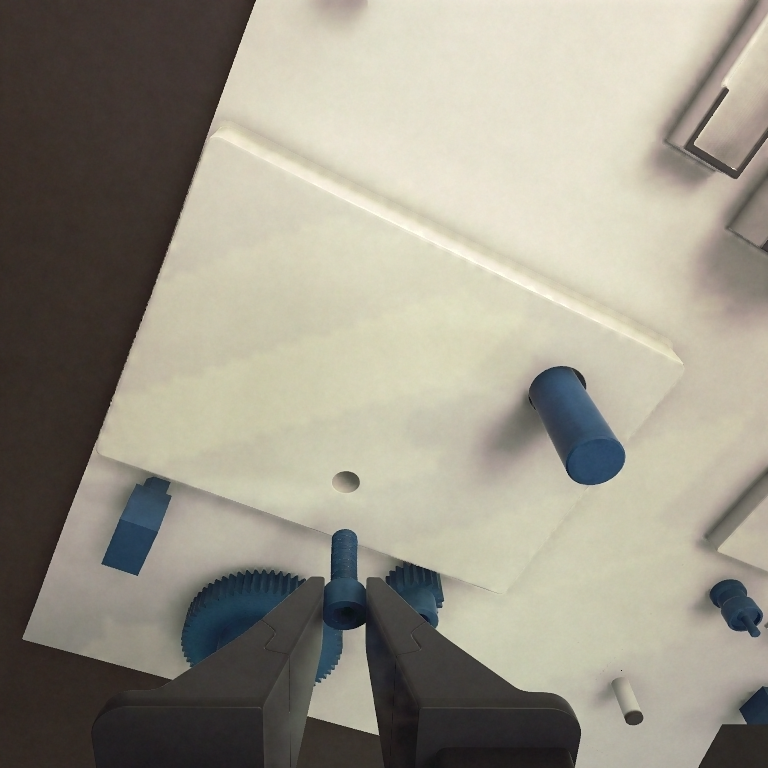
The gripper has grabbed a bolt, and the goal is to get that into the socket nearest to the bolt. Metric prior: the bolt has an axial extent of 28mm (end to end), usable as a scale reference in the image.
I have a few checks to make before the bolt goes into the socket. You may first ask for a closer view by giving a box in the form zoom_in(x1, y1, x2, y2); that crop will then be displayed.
zoom_in(260, 440, 500, 680)
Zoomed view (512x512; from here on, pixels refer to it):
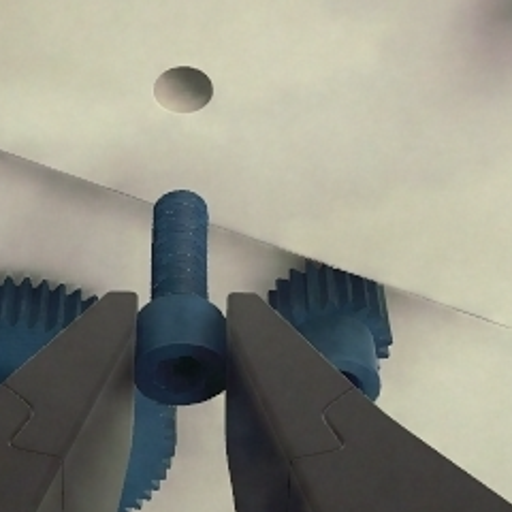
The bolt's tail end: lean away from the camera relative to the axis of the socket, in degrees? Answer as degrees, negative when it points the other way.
4
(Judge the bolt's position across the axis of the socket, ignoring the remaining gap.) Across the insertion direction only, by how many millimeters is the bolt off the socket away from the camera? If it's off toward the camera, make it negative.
+6 mm
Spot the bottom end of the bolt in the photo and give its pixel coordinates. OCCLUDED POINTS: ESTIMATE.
(180, 209)
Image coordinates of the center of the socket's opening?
(183, 90)
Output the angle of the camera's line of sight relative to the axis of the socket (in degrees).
38°
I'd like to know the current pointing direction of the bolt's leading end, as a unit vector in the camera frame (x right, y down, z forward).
[-0.05, -0.56, 0.83]
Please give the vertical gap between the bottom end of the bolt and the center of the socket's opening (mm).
20 mm
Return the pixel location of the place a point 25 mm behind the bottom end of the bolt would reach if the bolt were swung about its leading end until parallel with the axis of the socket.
(179, 346)
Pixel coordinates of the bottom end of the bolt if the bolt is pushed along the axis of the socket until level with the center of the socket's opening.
(181, 119)
